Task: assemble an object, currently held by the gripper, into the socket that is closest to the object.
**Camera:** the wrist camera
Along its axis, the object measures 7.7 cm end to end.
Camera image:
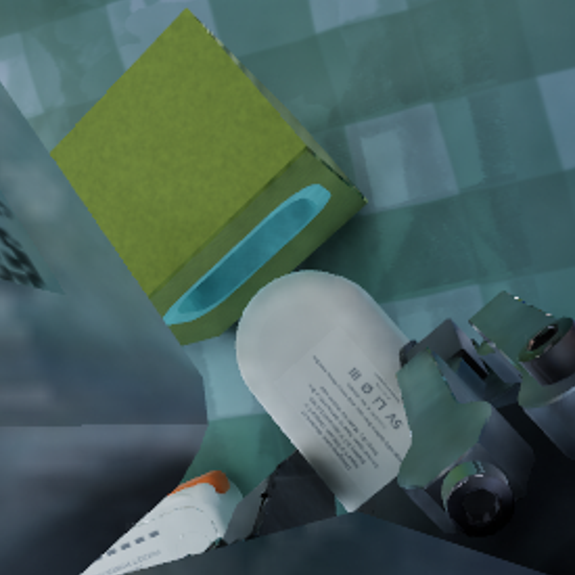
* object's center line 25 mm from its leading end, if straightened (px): [331, 365]
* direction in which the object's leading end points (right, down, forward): [-0.63, -0.76, 0.17]

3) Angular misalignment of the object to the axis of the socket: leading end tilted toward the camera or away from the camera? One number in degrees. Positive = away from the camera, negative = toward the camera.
4.8

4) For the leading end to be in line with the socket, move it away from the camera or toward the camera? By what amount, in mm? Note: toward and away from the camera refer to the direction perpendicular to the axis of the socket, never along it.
Can't tell exactly from this view: probably between 6.0 mm toward and 5.0 mm away. I'd look again from closer, or from another side.
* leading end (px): [268, 290]
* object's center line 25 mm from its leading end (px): [330, 365]
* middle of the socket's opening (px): [249, 258]
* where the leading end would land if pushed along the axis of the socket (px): [245, 263]

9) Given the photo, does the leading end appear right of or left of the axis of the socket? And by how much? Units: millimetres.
1.7 mm left

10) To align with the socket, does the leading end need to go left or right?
right
